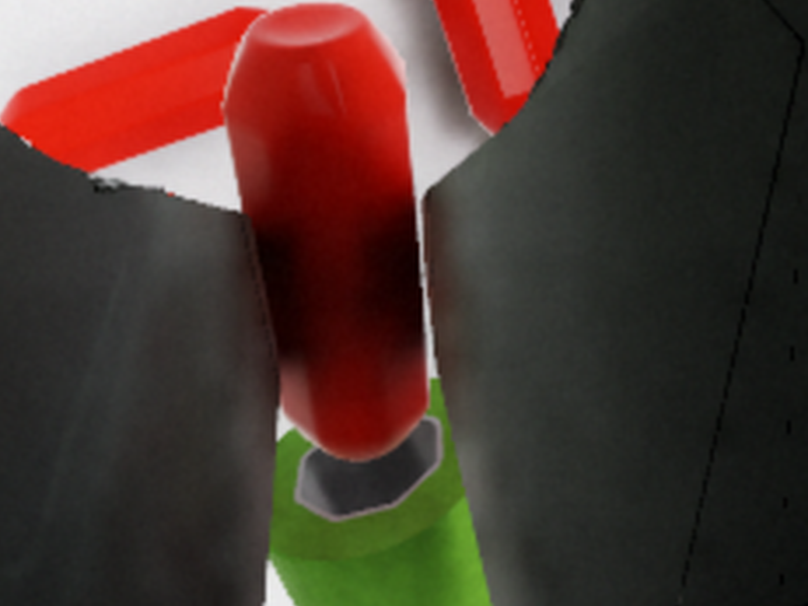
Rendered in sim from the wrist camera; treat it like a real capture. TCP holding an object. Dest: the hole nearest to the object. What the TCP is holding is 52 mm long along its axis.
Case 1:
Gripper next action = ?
Swing the object's tail end 12 deg left and 13 deg to the far side, pivoting on its leading end. Move the object 0.9 mm left and 3.8 mm to the far side. Then guide it straight in.
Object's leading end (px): (361, 427)
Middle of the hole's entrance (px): (368, 460)
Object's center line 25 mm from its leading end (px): (338, 260)
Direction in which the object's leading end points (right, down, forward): [0.10, 0.82, 0.57]
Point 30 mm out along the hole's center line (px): (276, 263)
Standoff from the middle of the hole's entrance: 7.6 mm
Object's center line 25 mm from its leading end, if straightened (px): (280, 253)
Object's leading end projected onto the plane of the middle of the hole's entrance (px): (382, 474)
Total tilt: 17 deg
